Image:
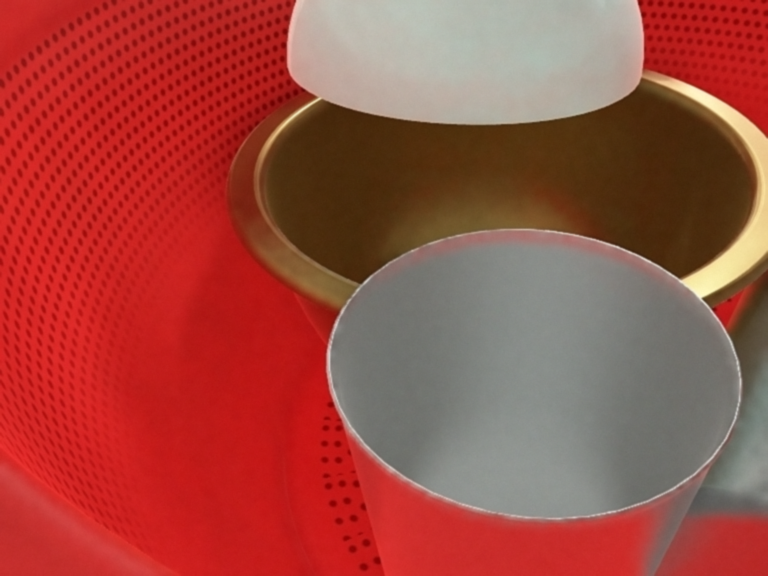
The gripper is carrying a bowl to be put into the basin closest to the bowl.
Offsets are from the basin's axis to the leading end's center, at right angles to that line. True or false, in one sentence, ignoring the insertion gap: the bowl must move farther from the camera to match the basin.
False, it must not move farther from the camera.

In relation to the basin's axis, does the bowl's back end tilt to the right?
Yes

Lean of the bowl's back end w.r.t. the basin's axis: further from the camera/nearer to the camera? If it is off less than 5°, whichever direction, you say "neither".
Further

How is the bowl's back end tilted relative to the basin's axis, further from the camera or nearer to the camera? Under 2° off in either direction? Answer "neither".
Further
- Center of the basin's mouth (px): (498, 153)
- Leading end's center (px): (461, 63)
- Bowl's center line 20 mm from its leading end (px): (464, 6)
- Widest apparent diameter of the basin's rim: 502 px
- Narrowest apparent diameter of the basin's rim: 252 px
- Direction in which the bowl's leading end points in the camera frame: [0.00, 0.84, 0.54]
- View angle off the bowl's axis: 74°
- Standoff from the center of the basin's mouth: 25.5 mm
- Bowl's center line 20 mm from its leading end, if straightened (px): (461, 8)
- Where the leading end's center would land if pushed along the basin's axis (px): (460, 127)
